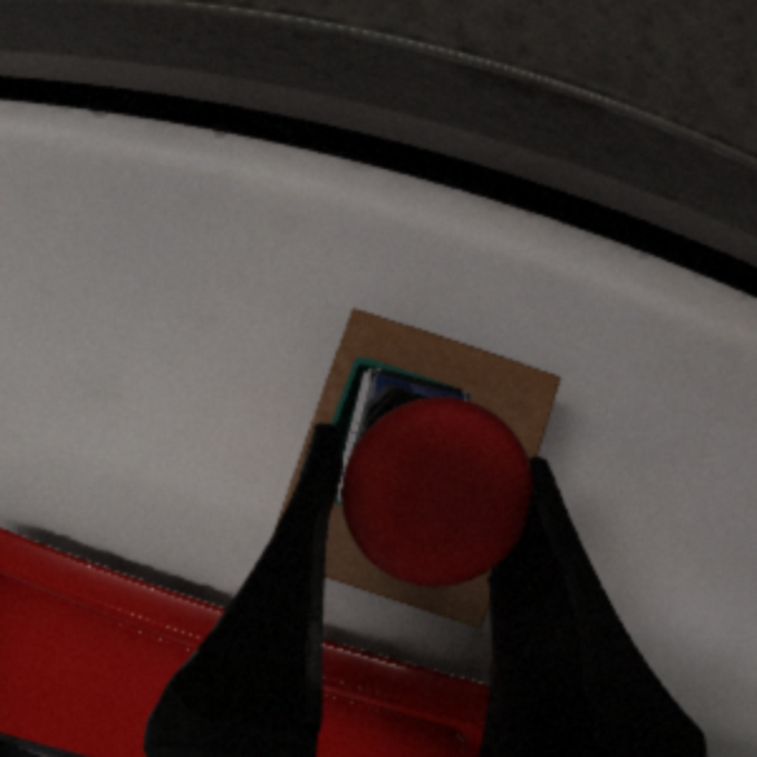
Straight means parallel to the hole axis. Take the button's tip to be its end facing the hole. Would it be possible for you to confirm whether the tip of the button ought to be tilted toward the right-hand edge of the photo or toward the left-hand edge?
It ought to be tilted toward the right-hand edge.
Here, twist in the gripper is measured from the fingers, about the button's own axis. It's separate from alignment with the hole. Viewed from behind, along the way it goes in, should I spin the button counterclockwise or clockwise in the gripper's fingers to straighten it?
counterclockwise
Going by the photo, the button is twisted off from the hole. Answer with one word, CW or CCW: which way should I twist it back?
CW
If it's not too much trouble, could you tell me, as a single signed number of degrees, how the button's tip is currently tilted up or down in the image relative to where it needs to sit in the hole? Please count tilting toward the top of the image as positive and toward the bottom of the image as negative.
+16.8°
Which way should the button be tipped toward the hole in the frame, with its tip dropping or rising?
dropping
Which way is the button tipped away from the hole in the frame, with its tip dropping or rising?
rising
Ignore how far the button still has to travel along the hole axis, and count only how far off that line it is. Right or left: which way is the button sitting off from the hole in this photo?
right
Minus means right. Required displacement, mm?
3.6 mm
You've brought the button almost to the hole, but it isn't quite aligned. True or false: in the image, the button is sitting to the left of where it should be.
False
